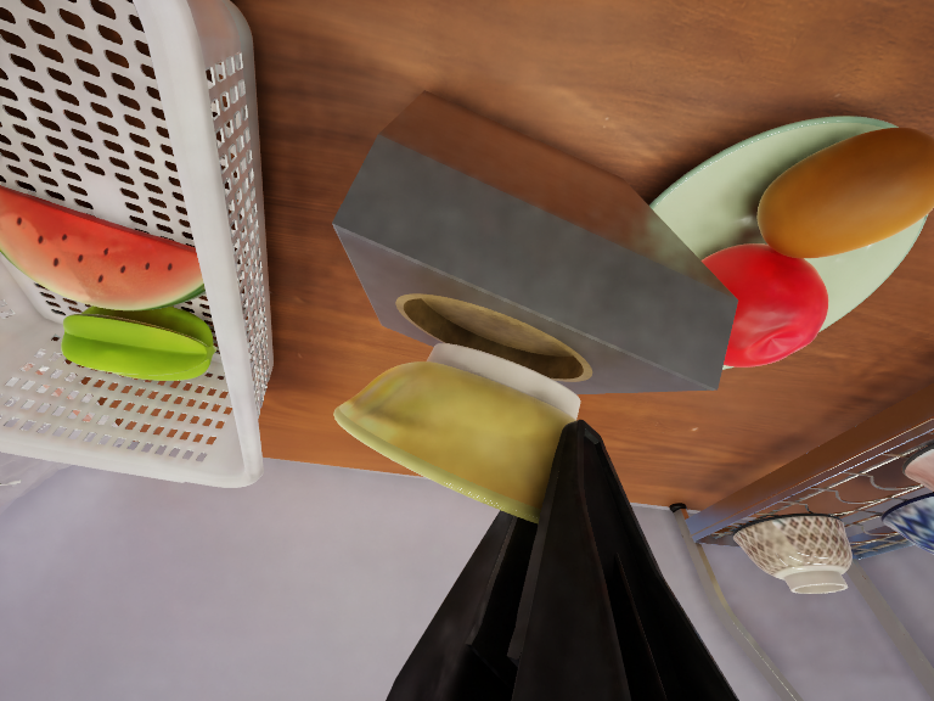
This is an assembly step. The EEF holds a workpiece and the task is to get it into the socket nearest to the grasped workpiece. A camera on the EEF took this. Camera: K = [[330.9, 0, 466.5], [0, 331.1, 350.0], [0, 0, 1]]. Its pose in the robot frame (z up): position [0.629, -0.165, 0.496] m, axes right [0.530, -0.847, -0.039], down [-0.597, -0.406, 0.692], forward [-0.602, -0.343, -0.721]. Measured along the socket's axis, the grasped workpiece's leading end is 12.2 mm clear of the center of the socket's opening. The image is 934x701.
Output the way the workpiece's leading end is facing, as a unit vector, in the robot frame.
[0.63, 0.00, -0.77]

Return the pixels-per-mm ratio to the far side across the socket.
0.5

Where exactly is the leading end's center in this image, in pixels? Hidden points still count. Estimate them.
[504, 374]

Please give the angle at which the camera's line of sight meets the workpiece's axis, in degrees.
81

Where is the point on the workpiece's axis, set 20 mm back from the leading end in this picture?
[489, 416]

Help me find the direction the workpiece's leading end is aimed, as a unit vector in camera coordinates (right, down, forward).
[0.37, -0.91, 0.18]

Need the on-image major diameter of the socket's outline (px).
191

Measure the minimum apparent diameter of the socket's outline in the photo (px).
46

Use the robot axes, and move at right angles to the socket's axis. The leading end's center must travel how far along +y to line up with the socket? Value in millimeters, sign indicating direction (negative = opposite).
7.6

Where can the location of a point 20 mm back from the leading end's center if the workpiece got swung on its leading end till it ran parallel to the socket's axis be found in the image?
[489, 416]

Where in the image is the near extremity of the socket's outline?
[495, 315]

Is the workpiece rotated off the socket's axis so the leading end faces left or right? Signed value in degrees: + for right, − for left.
1

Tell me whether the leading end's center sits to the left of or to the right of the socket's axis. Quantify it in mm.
11.5 mm right

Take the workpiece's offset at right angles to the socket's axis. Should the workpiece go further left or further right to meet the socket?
left

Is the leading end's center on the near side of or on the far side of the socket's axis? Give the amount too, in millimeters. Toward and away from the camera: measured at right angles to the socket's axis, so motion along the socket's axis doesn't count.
Unclear from this view: somewhere between 11.0 mm to the near side and 0.0 mm. I'd look again from closer, or from another side.

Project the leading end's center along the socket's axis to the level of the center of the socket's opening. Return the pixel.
[513, 349]

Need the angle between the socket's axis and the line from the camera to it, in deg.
77

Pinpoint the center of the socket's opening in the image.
[489, 344]

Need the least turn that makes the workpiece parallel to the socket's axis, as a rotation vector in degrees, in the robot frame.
[0, 1, 0]

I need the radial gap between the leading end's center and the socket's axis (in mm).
13.2
